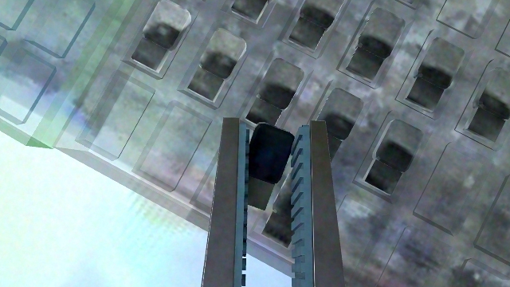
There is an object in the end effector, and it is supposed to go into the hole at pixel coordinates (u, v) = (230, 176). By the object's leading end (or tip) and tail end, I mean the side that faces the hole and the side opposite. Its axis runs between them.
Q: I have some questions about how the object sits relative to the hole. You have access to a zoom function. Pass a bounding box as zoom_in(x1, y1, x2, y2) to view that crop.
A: zoom_in(160, 40, 400, 280)
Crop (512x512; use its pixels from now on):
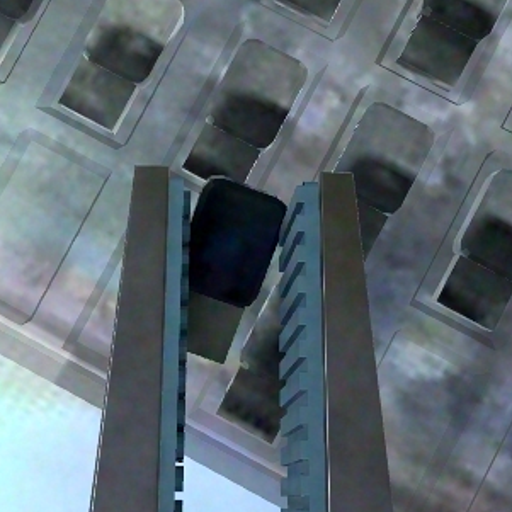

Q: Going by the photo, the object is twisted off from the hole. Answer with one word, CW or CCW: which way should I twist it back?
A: CW

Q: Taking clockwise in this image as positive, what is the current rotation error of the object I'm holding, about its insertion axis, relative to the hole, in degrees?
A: -8°

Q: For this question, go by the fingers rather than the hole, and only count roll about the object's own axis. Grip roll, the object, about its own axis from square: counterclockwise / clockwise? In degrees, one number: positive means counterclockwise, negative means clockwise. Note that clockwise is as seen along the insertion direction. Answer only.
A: -18

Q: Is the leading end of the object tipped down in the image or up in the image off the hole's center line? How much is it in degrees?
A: 13° up

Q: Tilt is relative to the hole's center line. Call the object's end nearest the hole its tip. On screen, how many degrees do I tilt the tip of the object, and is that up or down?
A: 13°, down

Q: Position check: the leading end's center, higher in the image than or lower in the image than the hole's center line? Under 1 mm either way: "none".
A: higher

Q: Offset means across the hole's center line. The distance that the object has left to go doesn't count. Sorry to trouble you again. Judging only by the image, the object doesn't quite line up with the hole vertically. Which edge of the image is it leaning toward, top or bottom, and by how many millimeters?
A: Top, 4.8 mm
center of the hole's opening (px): (149, 292)
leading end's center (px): (218, 264)
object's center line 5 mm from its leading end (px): (219, 270)
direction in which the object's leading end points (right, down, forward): [-0.01, -0.15, 0.99]

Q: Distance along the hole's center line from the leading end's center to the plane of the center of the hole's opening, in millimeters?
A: Unclear from nearly end-on: roughly 9 to 27 mm. A look from the side would help.
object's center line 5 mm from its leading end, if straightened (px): (218, 263)
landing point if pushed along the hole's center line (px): (219, 267)
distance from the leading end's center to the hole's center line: 14.2 mm
